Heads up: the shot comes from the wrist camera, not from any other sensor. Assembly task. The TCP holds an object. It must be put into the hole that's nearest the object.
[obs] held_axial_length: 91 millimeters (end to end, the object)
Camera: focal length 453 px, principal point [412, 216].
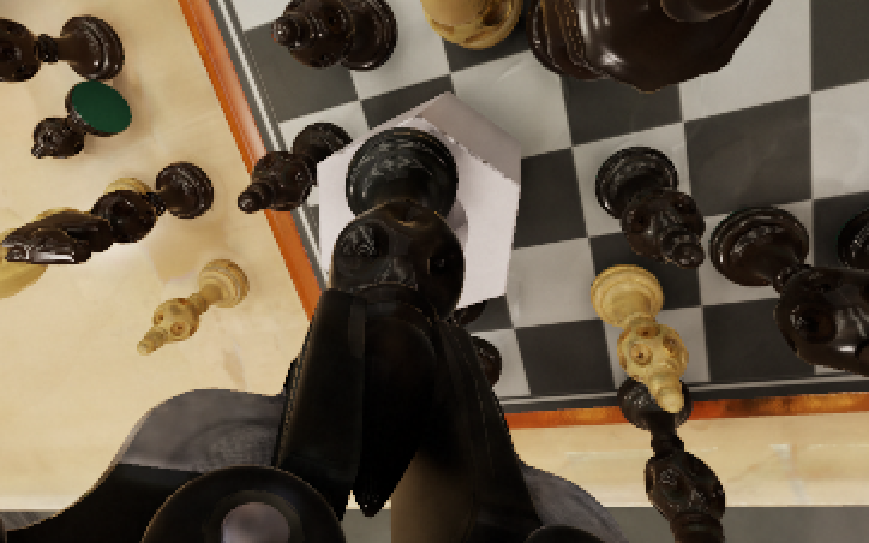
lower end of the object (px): [403, 179]
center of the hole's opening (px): [411, 230]
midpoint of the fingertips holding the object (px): [378, 360]
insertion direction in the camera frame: [0.21, -0.36, 0.91]
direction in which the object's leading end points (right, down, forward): [0.01, -0.47, 0.89]
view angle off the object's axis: 23.2°
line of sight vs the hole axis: 26.5°
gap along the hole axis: 0.5 cm
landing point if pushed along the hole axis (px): [407, 175]
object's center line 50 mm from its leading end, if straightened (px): [340, 258]
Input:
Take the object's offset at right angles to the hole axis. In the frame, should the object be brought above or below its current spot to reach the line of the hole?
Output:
Below
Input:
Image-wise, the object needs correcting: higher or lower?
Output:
Lower
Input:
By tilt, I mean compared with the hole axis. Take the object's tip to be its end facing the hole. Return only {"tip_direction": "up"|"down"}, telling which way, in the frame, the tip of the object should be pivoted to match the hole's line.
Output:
{"tip_direction": "down"}
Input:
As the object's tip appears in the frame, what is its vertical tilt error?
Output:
Tip tilted up
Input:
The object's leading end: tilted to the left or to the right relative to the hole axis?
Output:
left
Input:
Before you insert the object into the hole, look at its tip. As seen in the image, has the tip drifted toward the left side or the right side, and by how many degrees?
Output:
The left side, 11.4 degrees
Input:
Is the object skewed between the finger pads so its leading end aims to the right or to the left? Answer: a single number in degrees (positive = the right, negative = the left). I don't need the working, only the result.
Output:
0.8
